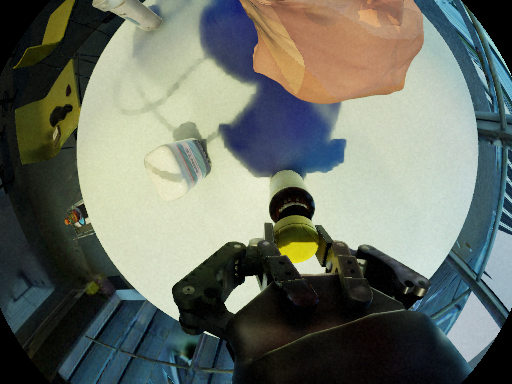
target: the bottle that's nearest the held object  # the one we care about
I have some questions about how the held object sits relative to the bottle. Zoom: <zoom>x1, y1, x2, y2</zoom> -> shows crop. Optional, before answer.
<zoom>230, 160, 330, 260</zoom>
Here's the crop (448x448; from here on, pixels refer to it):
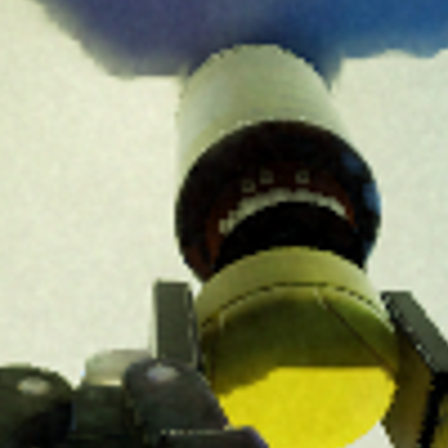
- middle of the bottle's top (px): (290, 271)
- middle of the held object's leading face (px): (284, 333)

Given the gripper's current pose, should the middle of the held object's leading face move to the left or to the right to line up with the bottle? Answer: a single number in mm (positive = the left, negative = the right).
-3.7

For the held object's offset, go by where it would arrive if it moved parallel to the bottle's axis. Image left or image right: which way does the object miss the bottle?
Image left
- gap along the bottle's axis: 16.7 mm

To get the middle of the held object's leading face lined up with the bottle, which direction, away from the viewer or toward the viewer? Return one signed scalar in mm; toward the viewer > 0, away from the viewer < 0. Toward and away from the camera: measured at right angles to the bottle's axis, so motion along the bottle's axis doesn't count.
+3.8

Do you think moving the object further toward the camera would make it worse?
No
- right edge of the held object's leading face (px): (384, 311)
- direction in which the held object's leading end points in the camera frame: [0.05, -0.44, 0.90]
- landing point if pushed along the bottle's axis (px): (276, 291)

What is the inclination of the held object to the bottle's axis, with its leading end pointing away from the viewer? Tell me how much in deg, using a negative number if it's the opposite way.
-6.8

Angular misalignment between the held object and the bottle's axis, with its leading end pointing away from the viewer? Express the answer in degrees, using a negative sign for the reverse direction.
-6.8
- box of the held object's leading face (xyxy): [182, 247, 383, 406]
